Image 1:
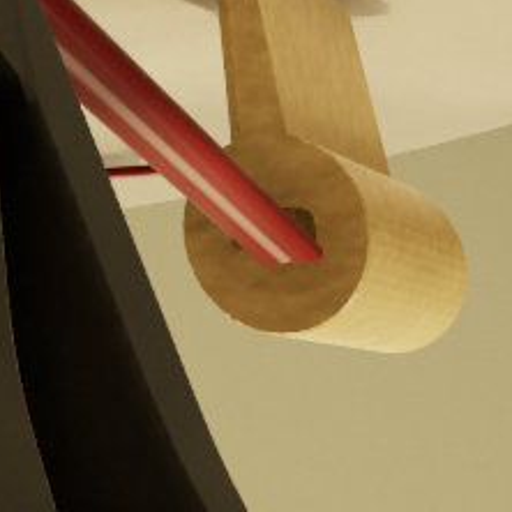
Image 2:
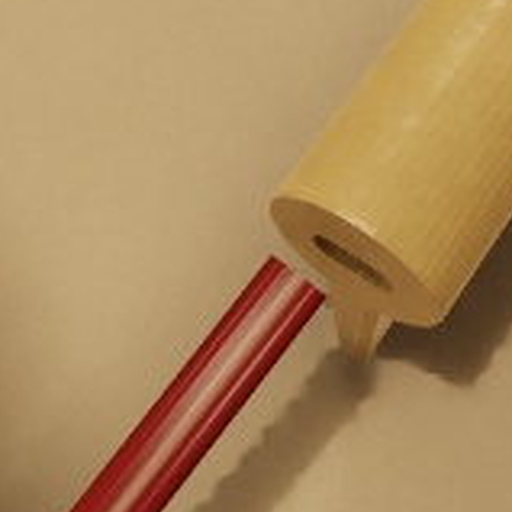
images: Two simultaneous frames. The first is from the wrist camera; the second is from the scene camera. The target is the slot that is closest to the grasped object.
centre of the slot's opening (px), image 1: x=272, y=231
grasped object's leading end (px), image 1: x=289, y=253
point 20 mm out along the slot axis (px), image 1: x=194, y=207
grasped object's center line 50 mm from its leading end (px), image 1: x=88, y=65
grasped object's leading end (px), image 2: x=299, y=275
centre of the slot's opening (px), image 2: x=352, y=263
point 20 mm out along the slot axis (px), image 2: x=217, y=453
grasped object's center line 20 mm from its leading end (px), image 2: x=150, y=467
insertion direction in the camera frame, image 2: [0.57, -0.74, 0.35]
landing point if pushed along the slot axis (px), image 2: x=327, y=236
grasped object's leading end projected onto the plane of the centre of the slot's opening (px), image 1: x=304, y=258
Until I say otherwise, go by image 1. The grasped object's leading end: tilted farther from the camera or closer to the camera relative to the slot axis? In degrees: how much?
0 degrees
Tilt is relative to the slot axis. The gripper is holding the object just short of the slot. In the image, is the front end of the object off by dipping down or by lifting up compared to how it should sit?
down
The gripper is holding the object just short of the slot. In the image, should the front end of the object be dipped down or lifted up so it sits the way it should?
up
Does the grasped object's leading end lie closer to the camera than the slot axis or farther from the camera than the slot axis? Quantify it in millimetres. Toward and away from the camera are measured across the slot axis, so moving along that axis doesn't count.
closer, 3.4 mm
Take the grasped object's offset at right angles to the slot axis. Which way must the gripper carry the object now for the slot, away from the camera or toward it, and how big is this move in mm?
Away from the camera, 3.4 mm.
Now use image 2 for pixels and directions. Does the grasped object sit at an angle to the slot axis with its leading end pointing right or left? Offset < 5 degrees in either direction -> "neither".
neither
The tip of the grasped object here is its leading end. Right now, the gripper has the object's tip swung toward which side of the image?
Right
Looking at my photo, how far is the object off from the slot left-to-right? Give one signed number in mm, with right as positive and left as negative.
-3.1 mm
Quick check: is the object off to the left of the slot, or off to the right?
It's off to the left.
